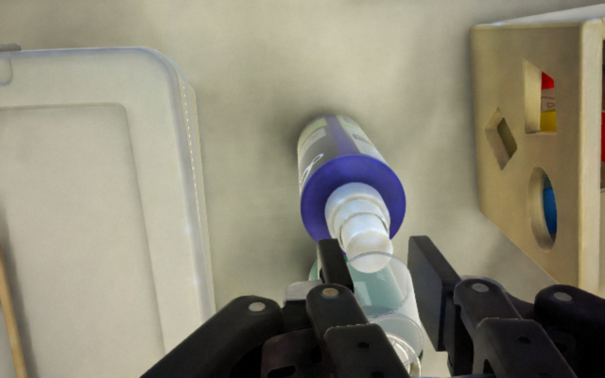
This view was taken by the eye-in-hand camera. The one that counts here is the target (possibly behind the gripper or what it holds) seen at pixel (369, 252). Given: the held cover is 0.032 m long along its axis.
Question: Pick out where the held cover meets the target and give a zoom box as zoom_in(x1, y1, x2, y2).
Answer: zoom_in(270, 170, 450, 350)
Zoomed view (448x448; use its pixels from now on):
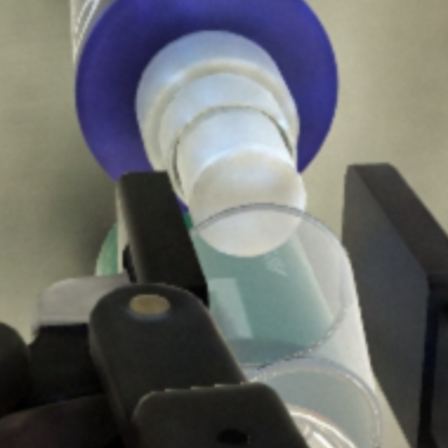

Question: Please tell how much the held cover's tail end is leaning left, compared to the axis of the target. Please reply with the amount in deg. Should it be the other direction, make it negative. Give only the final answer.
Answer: 1

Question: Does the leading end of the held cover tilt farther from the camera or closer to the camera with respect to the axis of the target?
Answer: Closer

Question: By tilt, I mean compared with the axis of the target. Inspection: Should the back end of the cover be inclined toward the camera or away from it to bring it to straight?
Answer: The back end should be inclined 3° toward the camera.

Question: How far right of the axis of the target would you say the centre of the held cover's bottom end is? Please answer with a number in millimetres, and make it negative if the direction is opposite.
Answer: -3

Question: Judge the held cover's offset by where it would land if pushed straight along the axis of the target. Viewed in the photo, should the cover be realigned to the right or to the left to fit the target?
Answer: Right

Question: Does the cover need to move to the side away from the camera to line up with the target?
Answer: No
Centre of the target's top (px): (248, 205)
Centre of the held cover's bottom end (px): (256, 287)
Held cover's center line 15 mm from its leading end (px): (275, 349)
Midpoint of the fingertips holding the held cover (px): (251, 230)
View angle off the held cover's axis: 32°
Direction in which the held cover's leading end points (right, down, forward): [-0.02, -0.34, 0.94]

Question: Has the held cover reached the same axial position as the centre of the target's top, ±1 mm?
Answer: No
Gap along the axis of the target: 20 mm
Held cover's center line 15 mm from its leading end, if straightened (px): (275, 344)
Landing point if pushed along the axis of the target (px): (235, 224)
